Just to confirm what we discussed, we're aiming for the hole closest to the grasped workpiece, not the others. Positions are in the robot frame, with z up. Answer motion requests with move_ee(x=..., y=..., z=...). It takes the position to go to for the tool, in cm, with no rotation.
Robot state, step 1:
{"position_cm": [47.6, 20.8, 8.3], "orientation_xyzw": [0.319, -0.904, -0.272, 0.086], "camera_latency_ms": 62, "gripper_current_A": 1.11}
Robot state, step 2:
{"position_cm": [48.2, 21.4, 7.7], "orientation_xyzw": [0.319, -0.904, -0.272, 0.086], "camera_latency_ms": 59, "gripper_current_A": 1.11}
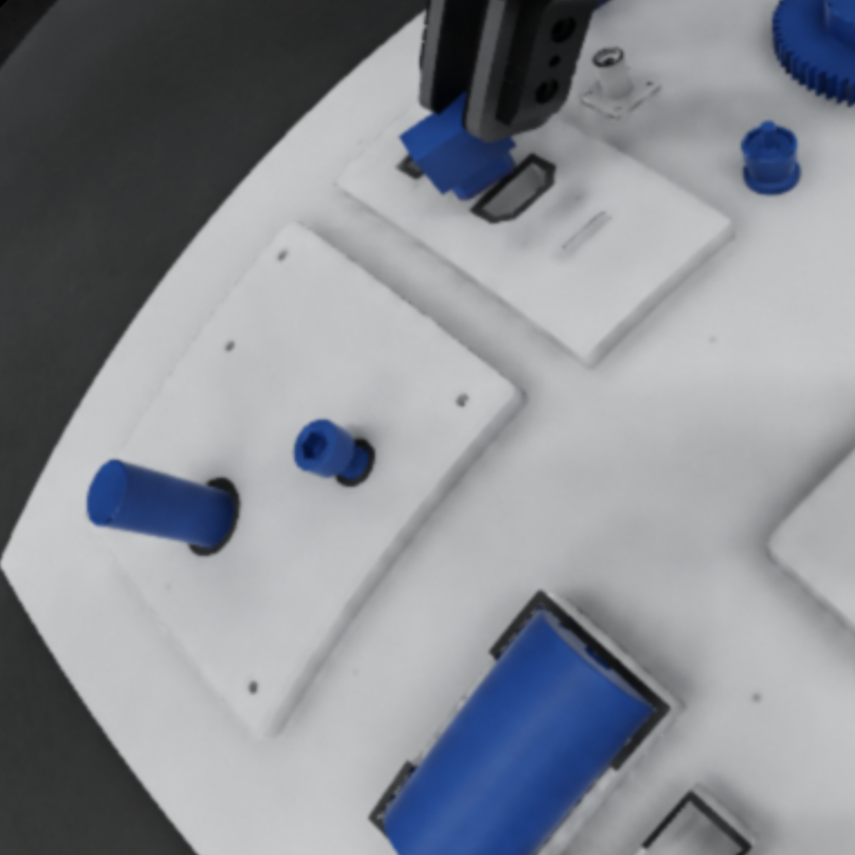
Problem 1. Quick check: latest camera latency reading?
59 ms
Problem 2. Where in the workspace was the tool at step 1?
[47.6, 20.8, 8.3]
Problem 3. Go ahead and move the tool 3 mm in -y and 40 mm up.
move_ee(x=48.2, y=21.1, z=11.7)
